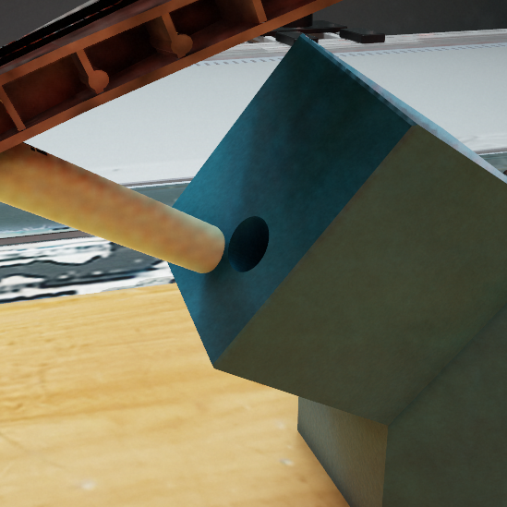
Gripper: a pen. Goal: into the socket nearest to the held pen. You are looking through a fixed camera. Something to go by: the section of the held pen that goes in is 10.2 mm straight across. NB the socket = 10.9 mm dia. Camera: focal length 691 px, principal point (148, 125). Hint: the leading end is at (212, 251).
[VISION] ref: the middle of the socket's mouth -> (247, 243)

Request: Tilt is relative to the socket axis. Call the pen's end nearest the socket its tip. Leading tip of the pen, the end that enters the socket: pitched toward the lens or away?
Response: Toward the lens

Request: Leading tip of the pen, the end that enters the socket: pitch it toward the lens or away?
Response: Away

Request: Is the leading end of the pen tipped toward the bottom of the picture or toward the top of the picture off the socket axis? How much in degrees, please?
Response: 1 degree up

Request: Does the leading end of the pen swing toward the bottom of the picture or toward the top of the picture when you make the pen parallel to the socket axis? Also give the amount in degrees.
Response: 1 degree down

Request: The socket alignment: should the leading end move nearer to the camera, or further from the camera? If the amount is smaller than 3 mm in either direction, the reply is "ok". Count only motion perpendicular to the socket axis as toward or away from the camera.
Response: Nearer

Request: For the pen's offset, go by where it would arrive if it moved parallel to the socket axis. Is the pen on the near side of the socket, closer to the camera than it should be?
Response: No

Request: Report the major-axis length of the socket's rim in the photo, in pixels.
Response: 59

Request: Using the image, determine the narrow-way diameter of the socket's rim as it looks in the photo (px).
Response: 37

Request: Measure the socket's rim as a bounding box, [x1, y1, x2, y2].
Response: [228, 216, 268, 272]

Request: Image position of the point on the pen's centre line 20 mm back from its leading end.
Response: (124, 216)

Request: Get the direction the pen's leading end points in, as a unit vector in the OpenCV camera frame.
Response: [0.84, 0.39, 0.39]

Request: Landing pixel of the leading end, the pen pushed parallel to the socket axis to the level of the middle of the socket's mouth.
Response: (220, 255)

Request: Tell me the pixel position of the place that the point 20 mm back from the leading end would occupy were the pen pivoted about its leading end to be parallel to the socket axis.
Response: (129, 215)
